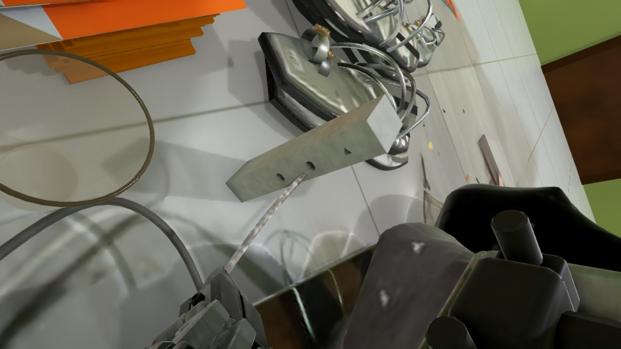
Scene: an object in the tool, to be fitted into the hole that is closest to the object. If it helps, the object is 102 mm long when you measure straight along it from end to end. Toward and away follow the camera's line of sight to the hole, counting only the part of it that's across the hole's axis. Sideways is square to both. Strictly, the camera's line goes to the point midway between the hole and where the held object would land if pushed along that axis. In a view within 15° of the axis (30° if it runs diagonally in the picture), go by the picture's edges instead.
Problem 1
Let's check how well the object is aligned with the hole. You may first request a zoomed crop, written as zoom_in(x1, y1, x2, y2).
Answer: zoom_in(260, 130, 360, 230)
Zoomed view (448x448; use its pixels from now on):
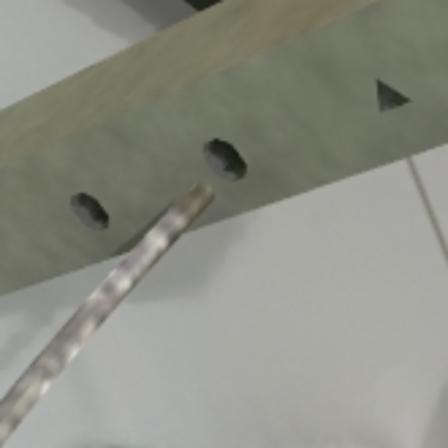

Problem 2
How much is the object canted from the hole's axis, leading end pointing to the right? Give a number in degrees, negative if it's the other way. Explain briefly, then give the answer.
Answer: Leading end at (204, 190)
50 mm back along its center line: (25, 422)
If it were straight, that would be at (26, 420)
The difference has a component of 0.0 px to the right
At about 7.77 px/mm, that's 0.0 / 7.77 = 0.0 mm
Its tail end leans asin(0.0 / 50) = 0° that way
Answer: 0

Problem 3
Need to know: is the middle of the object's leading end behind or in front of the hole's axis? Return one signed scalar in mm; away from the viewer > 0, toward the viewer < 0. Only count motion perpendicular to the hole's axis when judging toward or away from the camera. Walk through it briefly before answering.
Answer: Leading end at (204, 190), hole at (224, 160)
Gap along the axis ≈ 5.0 mm
Pushed straight in, it lands at (219, 171)
Its miss has a component of 11.8 px away from the viewer
Scale that way ≈ 4.44 px/mm
Offset = 11.8 / 4.44 = 2.7 mm
Answer: 2.7

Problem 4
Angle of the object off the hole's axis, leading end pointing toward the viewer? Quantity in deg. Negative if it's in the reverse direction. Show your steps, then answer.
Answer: If it were straight, the object would be seen about 48° from end-on
It's seen about 49° from end-on
Its tail end leans 49 - 48 = 1° away from the viewer, so its leading end points toward the viewer
Answer: 1
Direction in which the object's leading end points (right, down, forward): [0.45, -0.60, 0.66]
